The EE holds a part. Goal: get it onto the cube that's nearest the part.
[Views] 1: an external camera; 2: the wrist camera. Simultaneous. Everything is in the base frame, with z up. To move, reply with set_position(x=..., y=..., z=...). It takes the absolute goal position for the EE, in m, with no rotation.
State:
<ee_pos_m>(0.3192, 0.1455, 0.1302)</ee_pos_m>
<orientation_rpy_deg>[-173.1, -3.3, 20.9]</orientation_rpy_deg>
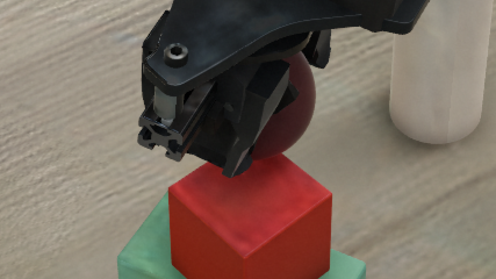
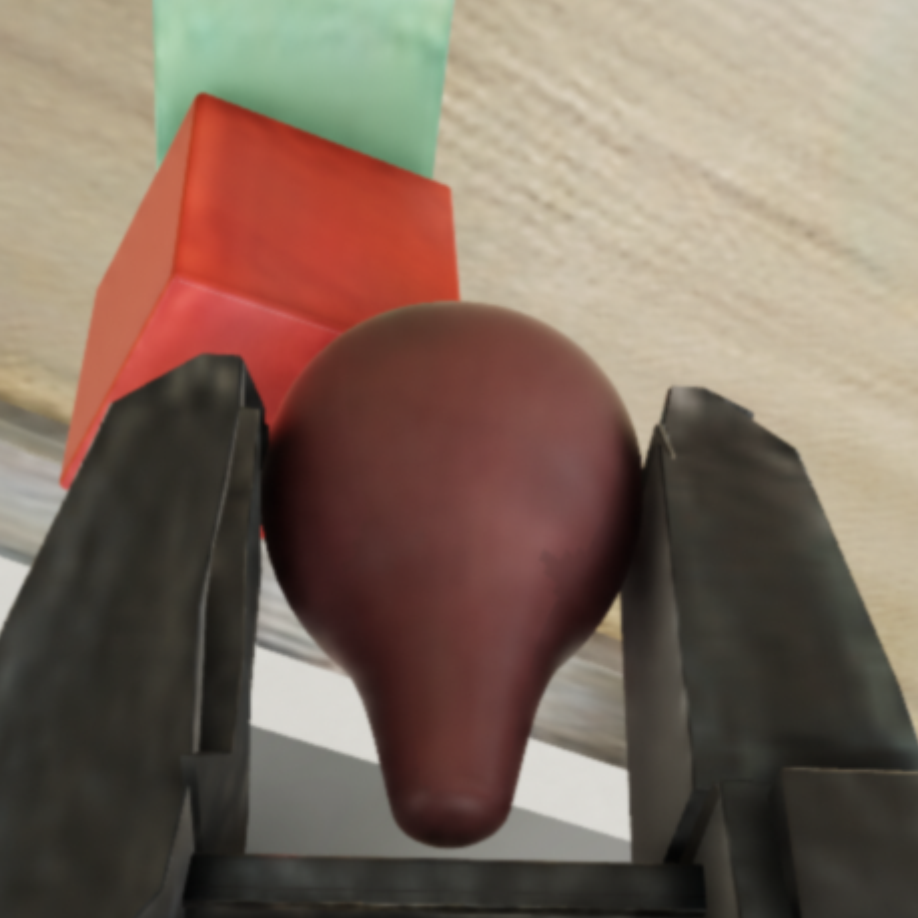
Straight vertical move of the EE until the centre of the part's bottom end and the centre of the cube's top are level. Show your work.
Now at (0.3192, 0.1455, 0.1302)
Move by (0.0000, 0.0000, -0.0061)
x: 0.3192 + 0.0000 = 0.3192
y: 0.1455 + 0.0000 = 0.1455
z: 0.1302 - 0.0061 = 0.1241
Answer: set_position(x=0.3192, y=0.1455, z=0.1241)
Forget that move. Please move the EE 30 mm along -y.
set_position(x=0.3192, y=0.1155, z=0.1302)
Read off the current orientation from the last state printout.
[-173.1, -3.3, 20.9]
